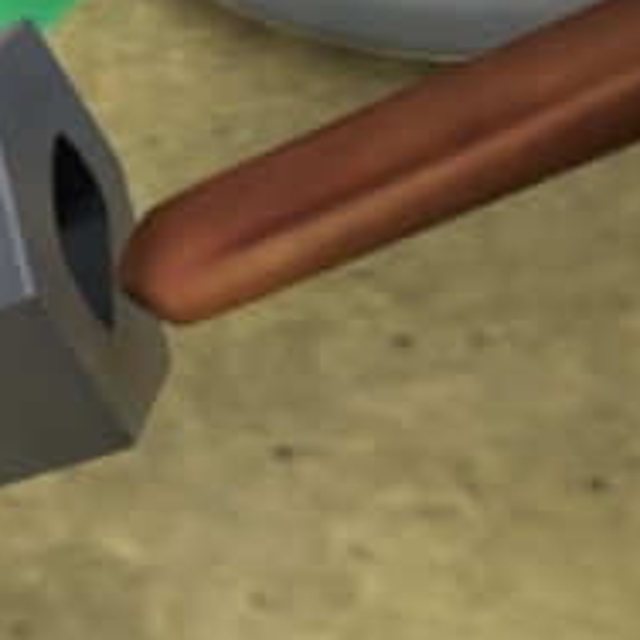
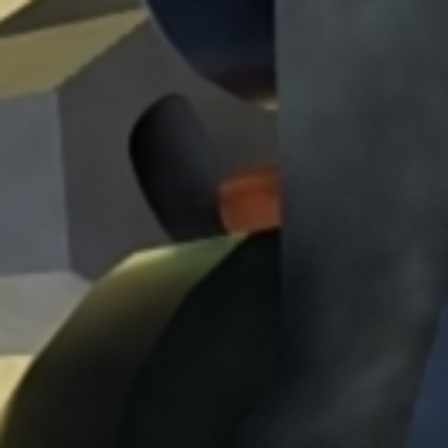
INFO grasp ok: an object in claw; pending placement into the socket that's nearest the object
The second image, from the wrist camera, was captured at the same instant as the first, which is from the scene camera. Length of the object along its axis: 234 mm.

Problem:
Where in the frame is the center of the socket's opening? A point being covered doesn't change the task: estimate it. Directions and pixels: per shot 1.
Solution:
x=82, y=224

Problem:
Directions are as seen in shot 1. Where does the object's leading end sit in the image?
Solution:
x=122, y=285

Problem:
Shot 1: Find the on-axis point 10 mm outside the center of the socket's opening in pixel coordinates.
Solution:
x=201, y=183

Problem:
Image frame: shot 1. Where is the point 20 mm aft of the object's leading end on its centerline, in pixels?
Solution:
x=366, y=178

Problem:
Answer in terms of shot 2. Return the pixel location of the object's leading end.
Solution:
x=232, y=221

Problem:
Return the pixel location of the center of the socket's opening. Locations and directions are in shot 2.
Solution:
x=181, y=176

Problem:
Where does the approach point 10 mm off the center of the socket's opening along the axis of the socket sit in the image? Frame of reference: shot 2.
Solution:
x=242, y=168

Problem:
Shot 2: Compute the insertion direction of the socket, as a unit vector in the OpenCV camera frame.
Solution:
[-0.69, 0.05, 0.72]

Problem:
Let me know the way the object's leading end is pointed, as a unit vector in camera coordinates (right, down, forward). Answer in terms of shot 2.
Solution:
[-0.62, 0.05, 0.78]

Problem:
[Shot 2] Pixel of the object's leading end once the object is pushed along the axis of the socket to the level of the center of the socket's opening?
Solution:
x=217, y=222

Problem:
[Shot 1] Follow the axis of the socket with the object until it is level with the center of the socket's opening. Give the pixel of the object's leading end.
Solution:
x=91, y=295

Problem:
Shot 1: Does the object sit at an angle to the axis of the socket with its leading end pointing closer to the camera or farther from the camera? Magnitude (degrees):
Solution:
1 degree farther

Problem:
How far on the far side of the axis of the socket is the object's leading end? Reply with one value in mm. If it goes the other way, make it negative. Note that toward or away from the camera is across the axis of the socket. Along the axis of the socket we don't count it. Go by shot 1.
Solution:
-4.1

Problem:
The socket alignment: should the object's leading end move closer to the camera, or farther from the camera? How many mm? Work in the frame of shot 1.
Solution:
4.1 mm farther

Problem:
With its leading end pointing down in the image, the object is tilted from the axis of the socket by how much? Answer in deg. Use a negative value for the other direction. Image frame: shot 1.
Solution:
5

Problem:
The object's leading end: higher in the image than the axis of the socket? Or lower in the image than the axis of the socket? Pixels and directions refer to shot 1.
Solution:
Lower

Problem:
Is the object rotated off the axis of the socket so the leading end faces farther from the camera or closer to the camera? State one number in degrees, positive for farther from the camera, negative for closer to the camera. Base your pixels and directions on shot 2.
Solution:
6

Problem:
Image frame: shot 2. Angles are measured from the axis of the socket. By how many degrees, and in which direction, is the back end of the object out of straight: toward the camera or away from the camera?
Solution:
6°, toward the camera
